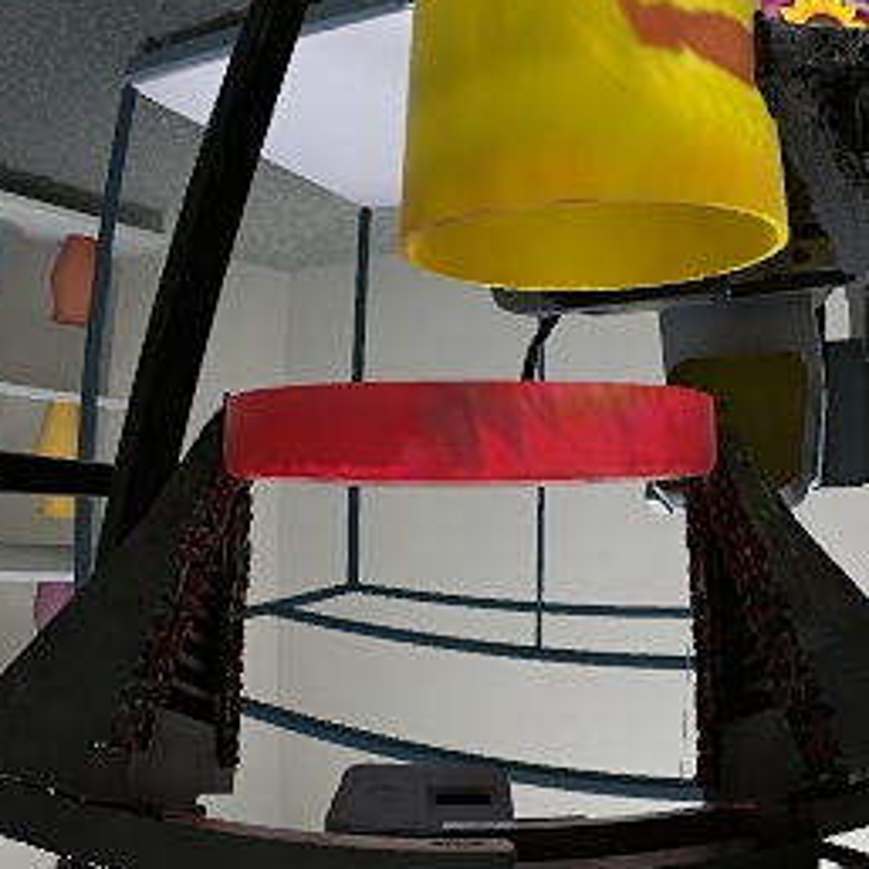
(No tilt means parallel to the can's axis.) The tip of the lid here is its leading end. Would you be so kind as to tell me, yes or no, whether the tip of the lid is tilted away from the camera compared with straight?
Yes
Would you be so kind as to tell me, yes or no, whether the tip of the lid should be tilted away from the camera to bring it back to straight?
No
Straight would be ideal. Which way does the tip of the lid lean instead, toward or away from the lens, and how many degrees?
Away from the lens, 5°
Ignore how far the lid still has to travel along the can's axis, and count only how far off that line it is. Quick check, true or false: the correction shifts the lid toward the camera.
False
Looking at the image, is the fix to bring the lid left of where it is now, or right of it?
The fix is to bring it right.
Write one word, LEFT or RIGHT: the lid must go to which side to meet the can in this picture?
RIGHT
